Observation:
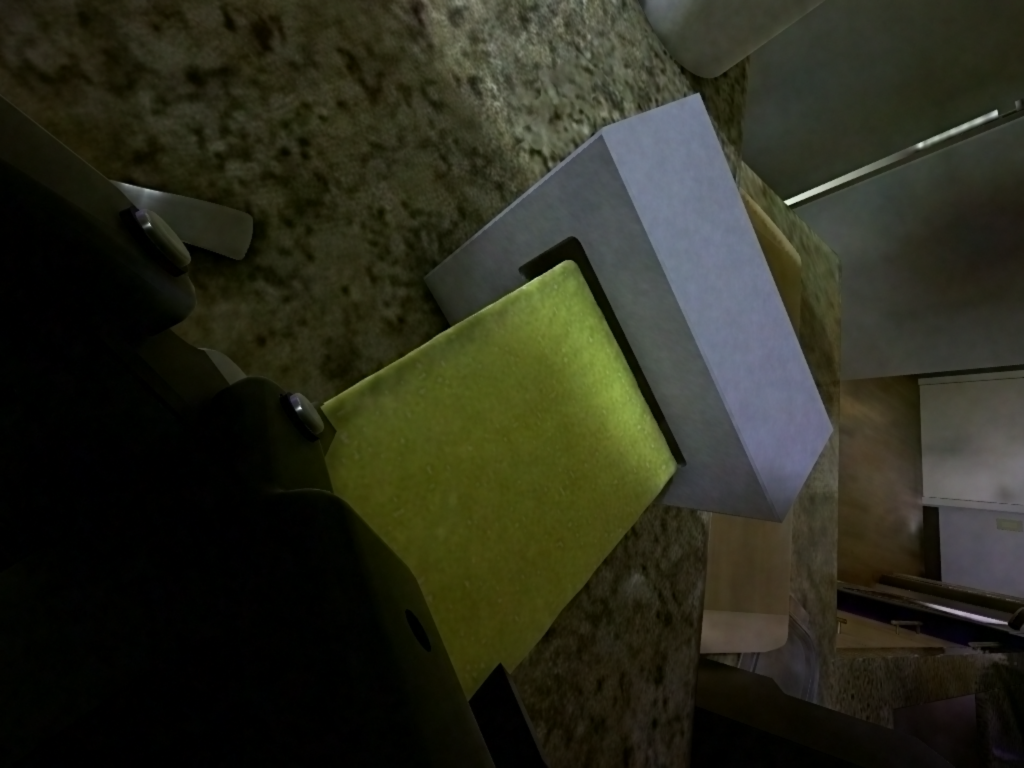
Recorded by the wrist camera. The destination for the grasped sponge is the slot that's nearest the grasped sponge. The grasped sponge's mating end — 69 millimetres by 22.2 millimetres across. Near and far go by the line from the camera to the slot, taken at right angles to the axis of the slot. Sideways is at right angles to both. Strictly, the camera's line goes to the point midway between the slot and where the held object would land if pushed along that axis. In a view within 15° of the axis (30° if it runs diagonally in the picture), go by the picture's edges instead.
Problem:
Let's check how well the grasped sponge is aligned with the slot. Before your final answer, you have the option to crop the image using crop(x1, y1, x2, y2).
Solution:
crop(300, 120, 750, 570)
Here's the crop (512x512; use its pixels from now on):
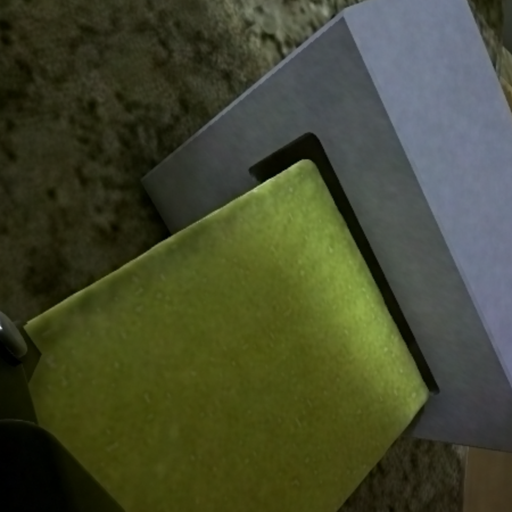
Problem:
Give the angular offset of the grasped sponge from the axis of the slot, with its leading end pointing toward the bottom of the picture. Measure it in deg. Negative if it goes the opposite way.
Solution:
-0.2
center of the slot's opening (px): (342, 279)
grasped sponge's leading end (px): (347, 286)
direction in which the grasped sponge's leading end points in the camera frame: [0.69, -0.52, 0.51]
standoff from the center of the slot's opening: 0.3 mm
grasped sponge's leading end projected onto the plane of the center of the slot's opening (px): (348, 285)
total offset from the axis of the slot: 2.2 mm
